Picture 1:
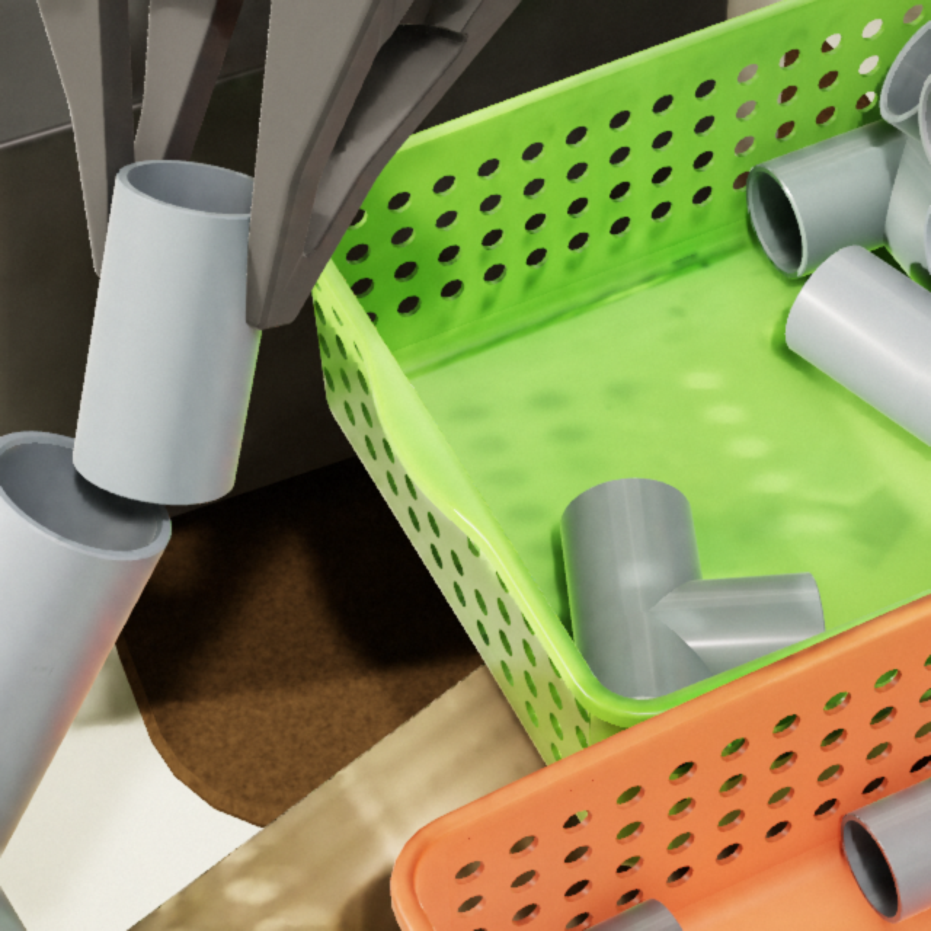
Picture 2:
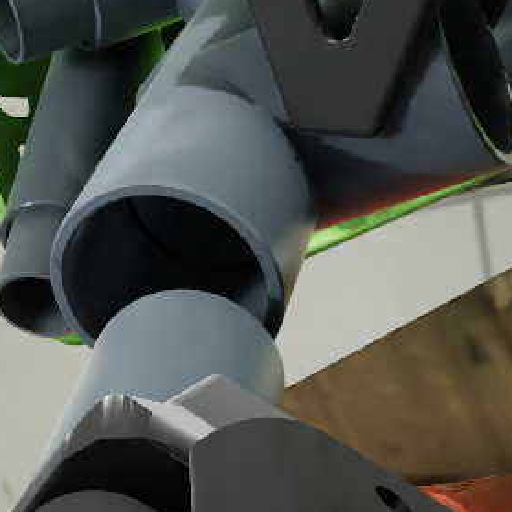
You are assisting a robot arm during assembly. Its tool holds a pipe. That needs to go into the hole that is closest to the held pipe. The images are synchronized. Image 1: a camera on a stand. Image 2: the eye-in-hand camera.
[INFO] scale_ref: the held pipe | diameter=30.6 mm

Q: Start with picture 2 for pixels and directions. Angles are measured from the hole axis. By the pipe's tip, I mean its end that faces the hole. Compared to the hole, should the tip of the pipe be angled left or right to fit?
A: Right.
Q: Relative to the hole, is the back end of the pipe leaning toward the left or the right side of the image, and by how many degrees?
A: Toward the right side, 2 degrees
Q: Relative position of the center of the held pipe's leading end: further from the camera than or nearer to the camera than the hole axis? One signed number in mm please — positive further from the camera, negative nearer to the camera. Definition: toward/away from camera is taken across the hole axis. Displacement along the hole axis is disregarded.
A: 9
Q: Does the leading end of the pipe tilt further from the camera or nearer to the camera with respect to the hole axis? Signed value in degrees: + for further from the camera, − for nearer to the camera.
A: 17
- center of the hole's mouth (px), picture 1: (79, 492)
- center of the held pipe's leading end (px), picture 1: (153, 470)
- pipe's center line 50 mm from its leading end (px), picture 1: (195, 220)
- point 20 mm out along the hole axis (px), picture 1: (121, 408)
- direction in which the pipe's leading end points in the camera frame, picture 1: [-0.20, 0.91, 0.38]
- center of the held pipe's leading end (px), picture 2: (186, 382)
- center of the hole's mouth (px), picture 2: (164, 289)
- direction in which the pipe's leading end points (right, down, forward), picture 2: [0.15, -0.33, 0.93]
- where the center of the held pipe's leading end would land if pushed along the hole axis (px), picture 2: (197, 355)
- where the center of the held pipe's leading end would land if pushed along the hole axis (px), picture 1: (138, 499)
